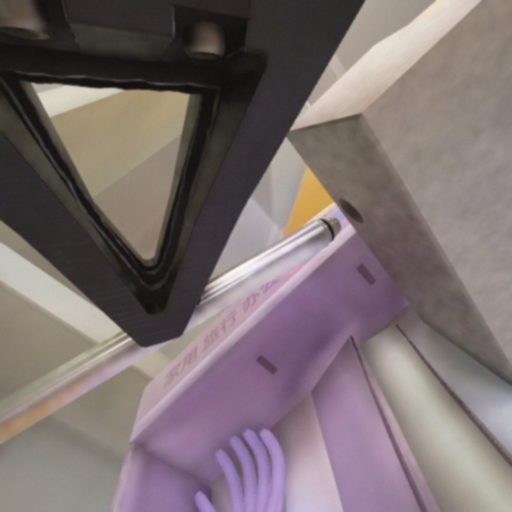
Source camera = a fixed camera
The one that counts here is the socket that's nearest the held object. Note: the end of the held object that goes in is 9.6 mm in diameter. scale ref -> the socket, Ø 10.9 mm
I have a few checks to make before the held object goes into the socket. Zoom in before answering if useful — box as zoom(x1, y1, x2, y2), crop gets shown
zoom(230, 150, 390, 310)
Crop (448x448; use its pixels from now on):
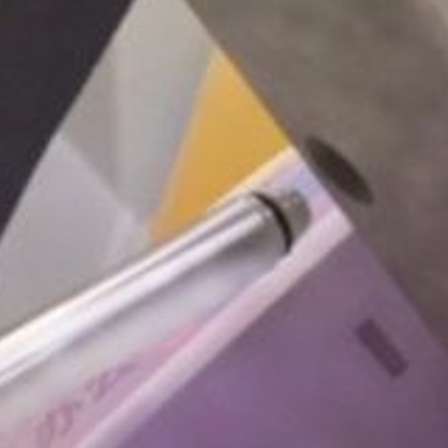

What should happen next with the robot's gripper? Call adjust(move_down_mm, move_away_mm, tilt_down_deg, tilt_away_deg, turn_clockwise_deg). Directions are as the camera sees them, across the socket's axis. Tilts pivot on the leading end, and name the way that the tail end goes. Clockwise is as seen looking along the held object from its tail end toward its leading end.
adjust(0.0, -2.1, 10, 18, 0)

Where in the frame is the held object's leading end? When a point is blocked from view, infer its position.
x=301, y=204

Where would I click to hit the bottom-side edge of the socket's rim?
x=372, y=205

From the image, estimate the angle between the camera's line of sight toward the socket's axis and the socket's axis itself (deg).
75

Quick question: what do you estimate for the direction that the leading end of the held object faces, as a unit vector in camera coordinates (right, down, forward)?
[0.85, -0.49, 0.21]

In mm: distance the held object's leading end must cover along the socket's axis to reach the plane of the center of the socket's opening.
5.3 mm

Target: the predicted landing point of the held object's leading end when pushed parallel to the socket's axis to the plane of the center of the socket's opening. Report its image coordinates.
x=334, y=174
